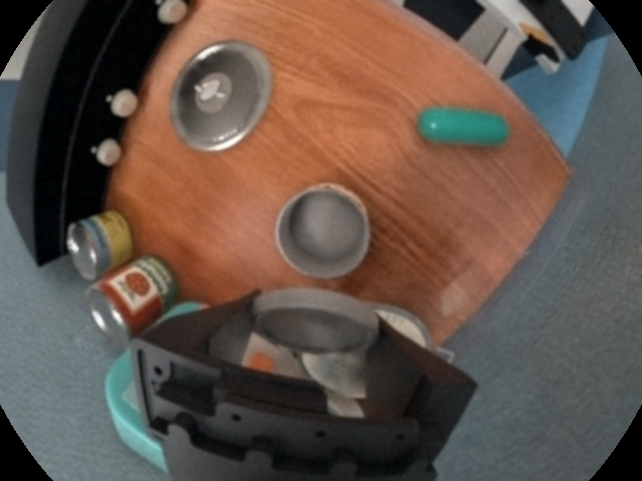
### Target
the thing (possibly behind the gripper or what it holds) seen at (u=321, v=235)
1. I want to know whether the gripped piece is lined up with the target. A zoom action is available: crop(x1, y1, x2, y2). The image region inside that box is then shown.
crop(140, 90, 480, 430)
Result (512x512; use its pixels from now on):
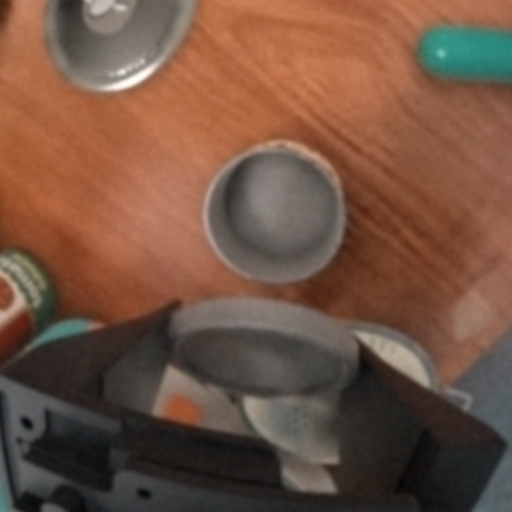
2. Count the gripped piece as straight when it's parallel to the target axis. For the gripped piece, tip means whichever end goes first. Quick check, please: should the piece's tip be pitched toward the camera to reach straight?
No
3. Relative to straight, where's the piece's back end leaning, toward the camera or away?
It's leaning away from the camera.
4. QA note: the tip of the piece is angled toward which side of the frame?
Left
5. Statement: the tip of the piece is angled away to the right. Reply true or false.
false
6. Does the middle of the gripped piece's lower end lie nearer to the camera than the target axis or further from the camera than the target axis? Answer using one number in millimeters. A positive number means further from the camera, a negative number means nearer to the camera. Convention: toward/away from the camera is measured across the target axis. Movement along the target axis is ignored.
31.5
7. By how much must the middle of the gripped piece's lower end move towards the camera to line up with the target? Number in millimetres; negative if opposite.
31.5
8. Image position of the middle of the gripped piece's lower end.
(262, 347)
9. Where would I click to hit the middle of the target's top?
(273, 219)
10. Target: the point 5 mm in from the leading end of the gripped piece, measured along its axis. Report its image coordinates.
(260, 359)
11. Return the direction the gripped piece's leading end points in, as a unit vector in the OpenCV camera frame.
[0.11, -0.72, 0.69]
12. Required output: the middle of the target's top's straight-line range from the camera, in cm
16.1 cm
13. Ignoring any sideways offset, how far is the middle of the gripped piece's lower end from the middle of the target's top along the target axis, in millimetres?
45.5 mm
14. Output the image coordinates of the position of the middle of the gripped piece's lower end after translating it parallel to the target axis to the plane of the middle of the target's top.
(277, 289)
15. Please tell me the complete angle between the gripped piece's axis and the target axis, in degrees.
29°
